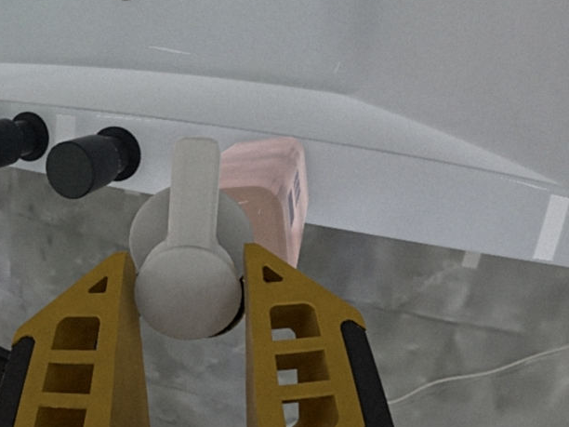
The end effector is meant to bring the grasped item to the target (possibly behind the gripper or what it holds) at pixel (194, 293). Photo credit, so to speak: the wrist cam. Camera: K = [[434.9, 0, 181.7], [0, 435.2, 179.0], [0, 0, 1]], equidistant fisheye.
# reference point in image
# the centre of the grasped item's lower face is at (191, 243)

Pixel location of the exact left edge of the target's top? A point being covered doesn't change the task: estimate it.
(143, 285)

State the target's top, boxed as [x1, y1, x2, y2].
[143, 242, 248, 339]

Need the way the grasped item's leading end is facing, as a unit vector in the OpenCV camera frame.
[0.05, -0.23, 0.97]

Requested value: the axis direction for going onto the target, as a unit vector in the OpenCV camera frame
[0.32, -0.22, 0.92]

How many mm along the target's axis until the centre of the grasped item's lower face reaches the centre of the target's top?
8.0 mm

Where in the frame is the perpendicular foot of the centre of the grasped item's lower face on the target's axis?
(187, 303)

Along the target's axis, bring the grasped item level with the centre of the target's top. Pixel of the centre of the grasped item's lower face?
(198, 235)

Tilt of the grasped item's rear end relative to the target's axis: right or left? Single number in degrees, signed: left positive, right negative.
-16

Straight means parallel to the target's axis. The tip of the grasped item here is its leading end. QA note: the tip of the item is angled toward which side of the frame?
Left

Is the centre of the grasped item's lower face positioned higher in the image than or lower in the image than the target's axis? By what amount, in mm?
Higher, 23.4 mm

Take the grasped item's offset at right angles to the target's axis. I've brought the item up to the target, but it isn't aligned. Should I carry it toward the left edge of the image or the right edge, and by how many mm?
The left edge, 1.3 mm

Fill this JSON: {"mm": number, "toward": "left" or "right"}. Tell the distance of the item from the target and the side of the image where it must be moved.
{"mm": 1.3, "toward": "left"}
